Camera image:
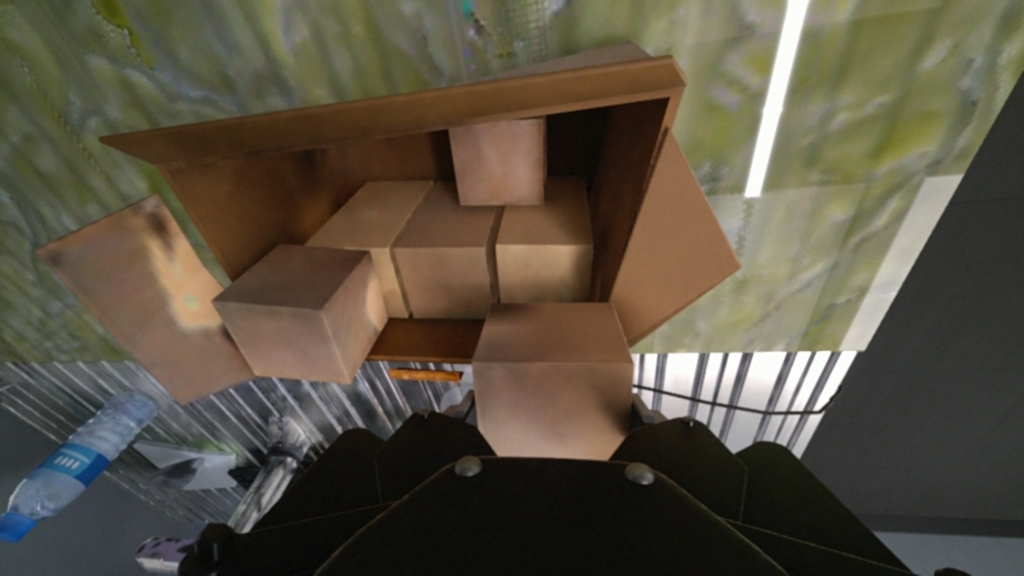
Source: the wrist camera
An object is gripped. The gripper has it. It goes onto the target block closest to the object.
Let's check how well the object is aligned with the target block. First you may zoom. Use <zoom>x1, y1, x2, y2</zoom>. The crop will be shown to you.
<zoom>410, 200, 710, 500</zoom>
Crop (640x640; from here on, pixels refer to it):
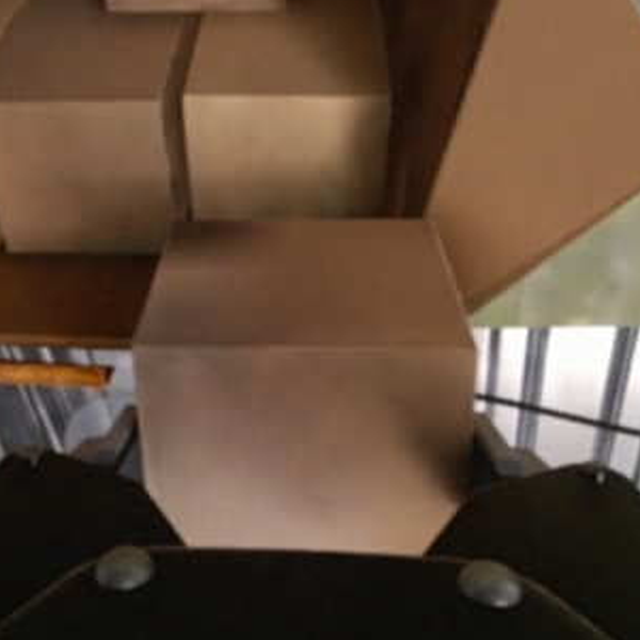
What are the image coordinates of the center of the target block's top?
(284, 180)
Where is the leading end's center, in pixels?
(301, 324)
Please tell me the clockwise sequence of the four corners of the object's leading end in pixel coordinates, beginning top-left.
(173, 218), (432, 217), (420, 422), (187, 417)
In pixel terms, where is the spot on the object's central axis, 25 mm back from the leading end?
(301, 384)
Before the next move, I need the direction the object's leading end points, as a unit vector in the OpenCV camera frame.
[0.09, -0.38, 0.92]
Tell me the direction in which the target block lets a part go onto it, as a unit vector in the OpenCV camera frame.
[0.10, -0.61, 0.79]
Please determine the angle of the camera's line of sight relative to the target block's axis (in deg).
37
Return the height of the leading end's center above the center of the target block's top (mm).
47
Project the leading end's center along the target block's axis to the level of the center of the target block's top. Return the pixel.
(304, 205)
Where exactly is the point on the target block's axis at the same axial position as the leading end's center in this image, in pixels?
(277, 296)
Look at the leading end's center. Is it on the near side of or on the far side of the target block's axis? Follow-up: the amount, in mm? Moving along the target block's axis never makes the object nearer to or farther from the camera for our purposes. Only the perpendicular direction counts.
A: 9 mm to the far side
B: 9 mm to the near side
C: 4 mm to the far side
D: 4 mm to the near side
A
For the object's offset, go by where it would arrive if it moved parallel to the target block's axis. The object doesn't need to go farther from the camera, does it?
No, it doesn't.
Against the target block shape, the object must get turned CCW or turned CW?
CW
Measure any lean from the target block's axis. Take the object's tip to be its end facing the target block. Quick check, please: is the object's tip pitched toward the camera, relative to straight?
No
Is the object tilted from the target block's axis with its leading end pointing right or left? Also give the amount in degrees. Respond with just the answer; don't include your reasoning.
1 deg left
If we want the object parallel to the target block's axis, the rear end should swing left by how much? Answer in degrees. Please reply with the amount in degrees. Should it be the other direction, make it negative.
1
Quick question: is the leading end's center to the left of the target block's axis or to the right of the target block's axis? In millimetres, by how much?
6 mm right
